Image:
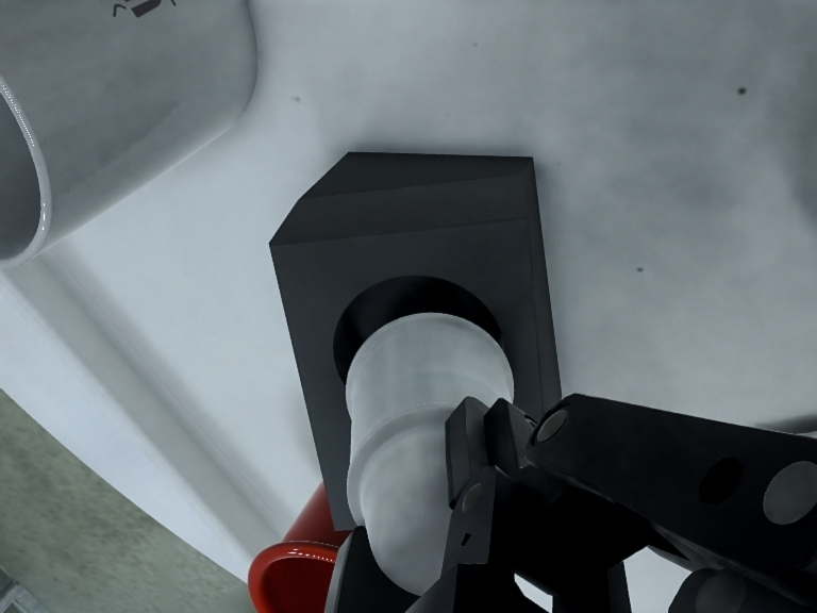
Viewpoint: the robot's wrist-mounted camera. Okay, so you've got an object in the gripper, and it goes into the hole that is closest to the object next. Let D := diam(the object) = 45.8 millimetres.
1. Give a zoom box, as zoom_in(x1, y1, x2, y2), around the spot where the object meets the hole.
zoom_in(140, 143, 610, 613)
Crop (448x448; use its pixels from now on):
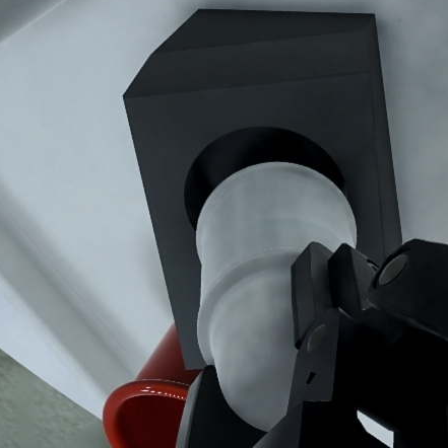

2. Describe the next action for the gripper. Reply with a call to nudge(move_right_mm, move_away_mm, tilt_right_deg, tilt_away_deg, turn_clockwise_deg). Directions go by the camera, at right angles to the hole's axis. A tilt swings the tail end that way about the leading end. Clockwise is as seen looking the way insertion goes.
nudge(-4.5, -7.6, -5, 7, 0)

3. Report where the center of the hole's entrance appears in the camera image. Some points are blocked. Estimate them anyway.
[265, 201]

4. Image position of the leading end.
[276, 235]

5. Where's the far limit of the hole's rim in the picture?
[256, 268]

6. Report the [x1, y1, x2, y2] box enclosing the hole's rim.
[183, 126, 346, 269]

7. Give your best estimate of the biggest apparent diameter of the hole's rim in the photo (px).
164

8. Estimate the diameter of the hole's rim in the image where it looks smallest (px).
142

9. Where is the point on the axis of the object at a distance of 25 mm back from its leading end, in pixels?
[280, 278]

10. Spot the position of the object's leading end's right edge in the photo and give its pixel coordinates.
[354, 243]

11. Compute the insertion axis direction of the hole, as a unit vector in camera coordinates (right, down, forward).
[0.08, -0.43, 0.90]

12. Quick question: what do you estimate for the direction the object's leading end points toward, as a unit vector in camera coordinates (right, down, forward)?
[-0.02, -0.33, 0.94]

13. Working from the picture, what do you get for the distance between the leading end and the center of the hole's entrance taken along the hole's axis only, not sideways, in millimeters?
5.7

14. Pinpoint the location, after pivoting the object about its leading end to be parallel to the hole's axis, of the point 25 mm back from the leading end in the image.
[270, 287]

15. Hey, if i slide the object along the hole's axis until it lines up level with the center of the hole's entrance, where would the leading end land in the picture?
[277, 225]
